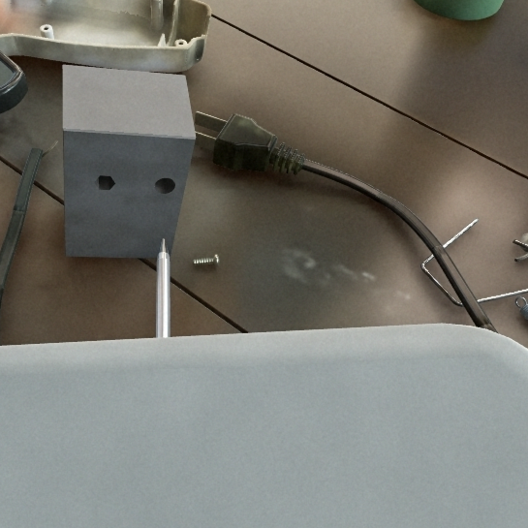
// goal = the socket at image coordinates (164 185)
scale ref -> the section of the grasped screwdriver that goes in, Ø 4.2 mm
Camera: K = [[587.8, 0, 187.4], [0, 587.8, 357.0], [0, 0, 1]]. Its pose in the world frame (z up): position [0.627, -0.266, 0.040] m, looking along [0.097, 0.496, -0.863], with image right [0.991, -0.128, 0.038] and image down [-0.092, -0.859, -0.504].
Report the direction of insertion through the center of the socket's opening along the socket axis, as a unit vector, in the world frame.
[0.02, 1.00, 0.00]
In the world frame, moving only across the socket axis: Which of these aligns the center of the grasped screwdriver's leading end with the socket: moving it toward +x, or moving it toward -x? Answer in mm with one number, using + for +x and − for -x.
1.8
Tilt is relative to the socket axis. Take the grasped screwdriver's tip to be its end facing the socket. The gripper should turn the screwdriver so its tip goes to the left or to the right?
So the tip goes to the left.
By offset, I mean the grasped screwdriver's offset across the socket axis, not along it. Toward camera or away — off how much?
9.5 mm away from the camera.
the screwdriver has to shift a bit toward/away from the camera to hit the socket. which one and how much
toward, 9.5 mm
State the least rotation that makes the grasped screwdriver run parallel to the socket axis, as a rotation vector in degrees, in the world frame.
[-1, 0, 5]
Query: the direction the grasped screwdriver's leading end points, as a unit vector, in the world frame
[0.11, 0.99, 0.02]
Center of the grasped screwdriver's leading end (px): x=163, y=239
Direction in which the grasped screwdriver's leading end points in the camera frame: [-0.02, -0.87, 0.49]
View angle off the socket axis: 43.7°
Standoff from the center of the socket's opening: 14.6 mm
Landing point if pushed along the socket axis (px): x=159, y=207
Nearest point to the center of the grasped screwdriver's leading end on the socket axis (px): x=168, y=218
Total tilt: 5.1°
